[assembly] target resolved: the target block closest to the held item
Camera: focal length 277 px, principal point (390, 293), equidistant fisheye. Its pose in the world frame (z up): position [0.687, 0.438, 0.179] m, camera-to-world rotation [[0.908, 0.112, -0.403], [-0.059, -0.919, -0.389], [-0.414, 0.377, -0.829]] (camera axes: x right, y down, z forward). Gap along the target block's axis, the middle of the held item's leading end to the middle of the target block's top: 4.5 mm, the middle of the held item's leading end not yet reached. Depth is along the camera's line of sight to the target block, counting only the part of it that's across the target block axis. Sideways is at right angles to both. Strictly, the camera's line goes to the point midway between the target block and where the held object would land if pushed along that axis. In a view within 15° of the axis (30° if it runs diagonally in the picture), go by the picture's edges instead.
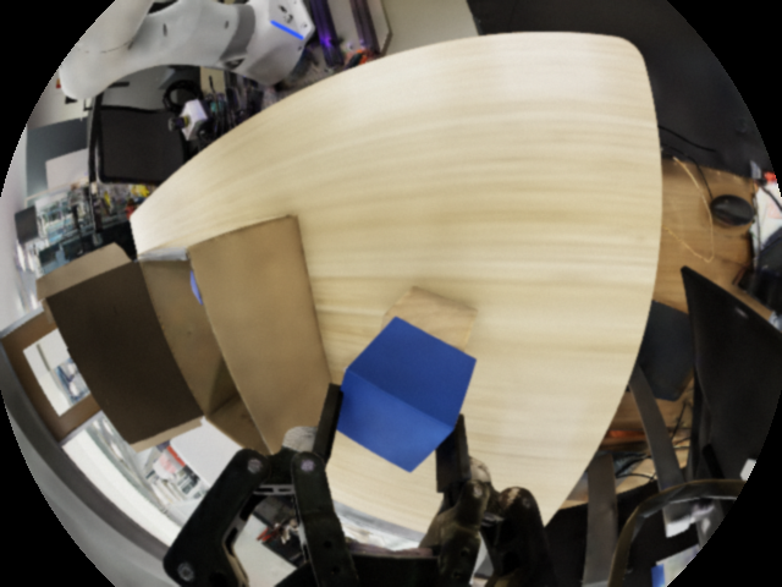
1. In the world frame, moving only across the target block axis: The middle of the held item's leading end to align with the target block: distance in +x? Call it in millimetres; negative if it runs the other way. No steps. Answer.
-6.3
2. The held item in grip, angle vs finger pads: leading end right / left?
Right
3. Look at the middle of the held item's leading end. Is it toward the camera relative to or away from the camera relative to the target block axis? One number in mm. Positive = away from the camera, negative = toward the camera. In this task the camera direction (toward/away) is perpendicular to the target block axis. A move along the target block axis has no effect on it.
-4.7
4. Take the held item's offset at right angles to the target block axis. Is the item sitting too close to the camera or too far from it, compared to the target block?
Too close
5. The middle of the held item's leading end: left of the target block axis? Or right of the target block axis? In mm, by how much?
4.8 mm right
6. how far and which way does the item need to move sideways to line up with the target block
4.8 mm left
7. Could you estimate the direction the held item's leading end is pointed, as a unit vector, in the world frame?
[0.01, 0.00, -1.00]
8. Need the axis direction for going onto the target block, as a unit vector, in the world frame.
[0.00, 0.00, -1.00]
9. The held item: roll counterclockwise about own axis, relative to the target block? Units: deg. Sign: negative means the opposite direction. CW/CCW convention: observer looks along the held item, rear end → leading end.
-7
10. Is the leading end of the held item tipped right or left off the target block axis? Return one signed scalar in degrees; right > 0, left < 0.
0
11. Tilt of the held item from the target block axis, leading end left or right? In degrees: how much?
0°
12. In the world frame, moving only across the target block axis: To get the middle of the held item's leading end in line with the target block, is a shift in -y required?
Yes
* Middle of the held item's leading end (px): (419, 367)
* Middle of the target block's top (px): (412, 364)
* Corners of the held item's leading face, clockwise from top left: (395, 314), (477, 358), (440, 410), (372, 373)
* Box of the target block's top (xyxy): [370, 314, 465, 406]
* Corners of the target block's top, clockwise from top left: (382, 314), (465, 348), (438, 406), (370, 375)
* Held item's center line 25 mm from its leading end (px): (403, 394)
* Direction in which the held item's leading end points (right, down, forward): [0.42, -0.38, 0.83]
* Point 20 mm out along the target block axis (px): (400, 384)
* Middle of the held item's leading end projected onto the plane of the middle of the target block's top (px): (422, 363)
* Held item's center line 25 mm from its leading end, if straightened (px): (403, 395)
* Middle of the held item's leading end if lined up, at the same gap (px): (410, 368)
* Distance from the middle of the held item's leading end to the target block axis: 6.7 mm
